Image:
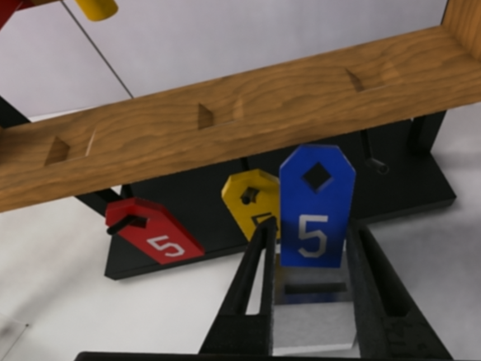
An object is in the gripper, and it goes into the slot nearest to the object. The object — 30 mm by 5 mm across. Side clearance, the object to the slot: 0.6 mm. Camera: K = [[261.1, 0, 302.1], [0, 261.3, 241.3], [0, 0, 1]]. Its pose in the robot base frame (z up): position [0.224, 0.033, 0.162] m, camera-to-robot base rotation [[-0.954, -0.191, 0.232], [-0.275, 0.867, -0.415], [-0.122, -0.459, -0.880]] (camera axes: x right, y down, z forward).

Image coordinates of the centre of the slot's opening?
(315, 288)
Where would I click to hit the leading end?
(310, 264)
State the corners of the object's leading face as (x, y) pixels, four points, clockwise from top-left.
(281, 260), (339, 262), (340, 268), (280, 266)
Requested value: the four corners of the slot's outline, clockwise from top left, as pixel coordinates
(284, 284), (345, 282), (347, 291), (284, 294)
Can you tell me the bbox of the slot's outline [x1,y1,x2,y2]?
[284, 282, 347, 294]
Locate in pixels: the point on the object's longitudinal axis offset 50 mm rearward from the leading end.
(317, 166)
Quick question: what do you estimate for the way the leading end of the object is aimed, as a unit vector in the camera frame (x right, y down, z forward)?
[-0.04, 0.83, 0.56]
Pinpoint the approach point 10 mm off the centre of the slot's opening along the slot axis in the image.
(316, 274)
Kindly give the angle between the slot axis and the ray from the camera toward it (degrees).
40°
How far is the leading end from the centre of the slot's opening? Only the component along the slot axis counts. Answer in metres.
0.0075 m
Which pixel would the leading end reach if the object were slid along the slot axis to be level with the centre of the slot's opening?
(309, 274)
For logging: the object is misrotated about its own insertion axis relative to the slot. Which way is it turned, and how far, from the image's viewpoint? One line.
clockwise 5 degrees
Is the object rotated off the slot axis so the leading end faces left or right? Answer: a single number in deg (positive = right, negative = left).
-1
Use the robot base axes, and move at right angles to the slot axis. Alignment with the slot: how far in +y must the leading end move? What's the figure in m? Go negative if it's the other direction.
0.0073
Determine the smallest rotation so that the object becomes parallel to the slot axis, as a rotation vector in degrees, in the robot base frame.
[-6, 0, 0]
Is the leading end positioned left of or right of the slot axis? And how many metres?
Left, 0.0035 m
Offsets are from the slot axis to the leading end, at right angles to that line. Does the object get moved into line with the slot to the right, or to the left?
right
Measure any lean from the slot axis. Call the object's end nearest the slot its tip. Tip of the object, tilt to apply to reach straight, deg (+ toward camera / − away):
-6°
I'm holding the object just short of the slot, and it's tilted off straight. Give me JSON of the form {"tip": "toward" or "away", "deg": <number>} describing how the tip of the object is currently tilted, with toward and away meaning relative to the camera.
{"tip": "toward", "deg": 6}
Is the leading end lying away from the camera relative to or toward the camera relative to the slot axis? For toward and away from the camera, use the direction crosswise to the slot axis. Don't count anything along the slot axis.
Away
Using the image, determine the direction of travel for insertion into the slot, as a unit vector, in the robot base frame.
[0.02, 0.40, -0.92]
